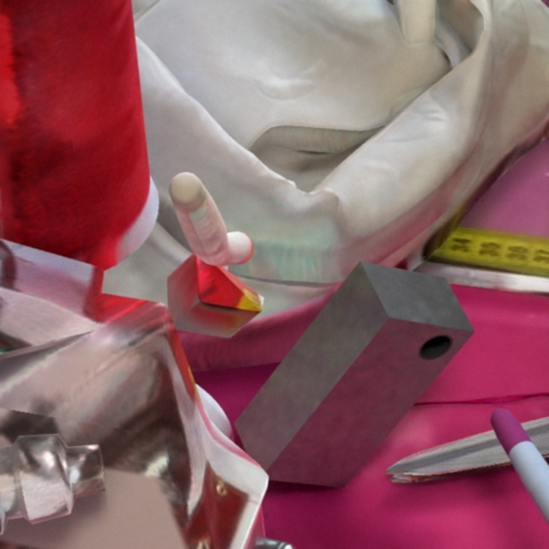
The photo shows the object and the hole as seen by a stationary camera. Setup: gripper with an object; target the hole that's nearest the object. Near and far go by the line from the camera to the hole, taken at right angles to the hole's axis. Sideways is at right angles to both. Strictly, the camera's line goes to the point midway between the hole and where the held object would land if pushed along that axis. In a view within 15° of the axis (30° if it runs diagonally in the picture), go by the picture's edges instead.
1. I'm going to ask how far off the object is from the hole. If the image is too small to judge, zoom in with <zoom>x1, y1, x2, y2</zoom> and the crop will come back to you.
<zoom>319, 290, 549, 520</zoom>
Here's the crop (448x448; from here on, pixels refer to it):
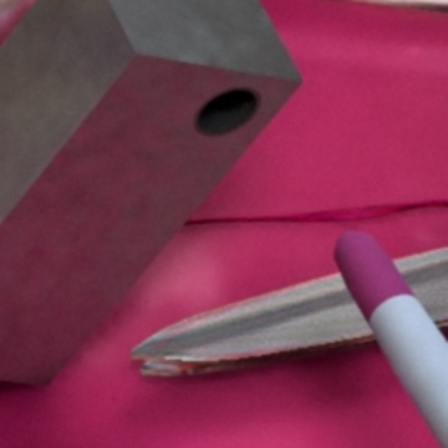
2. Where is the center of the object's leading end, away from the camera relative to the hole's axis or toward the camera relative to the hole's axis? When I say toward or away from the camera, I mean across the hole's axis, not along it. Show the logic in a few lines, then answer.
Leading end at [347, 239], hole at [227, 111]
Gap along the axis ≈ 26.4 mm
Pushed straight in, it lands at [280, 115]
Its miss has a component of 28.4 px away from the camera
Scale that way ≈ 3.52 px/mm
Offset = 28.4 / 3.52 = 8.1 mm
=> Away
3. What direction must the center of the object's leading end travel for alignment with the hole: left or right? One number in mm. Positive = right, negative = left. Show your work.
Leading end at [347, 239], hole at [227, 111]
Gap along the axis ≈ 26.4 mm
Pushed straight in, it lands at [280, 115]
Its miss has a component of 45.6 px right
Scale that way ≈ 6.29 px/mm
Offset = 45.6 / 6.29 = 7.2 mm
=> -7.2
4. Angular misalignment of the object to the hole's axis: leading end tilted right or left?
Left
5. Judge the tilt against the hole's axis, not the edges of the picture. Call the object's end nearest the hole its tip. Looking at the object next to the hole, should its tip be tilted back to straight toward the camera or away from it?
Its tip should be tilted back toward the camera.
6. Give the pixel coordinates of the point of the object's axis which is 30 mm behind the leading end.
[431, 374]
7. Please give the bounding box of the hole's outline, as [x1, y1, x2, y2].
[197, 89, 256, 133]
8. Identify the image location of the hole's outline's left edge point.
[198, 126]
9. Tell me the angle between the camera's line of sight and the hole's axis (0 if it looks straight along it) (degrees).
56°
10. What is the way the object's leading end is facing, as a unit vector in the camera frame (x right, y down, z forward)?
[-0.34, -0.63, 0.70]
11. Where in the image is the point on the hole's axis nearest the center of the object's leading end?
[293, 237]
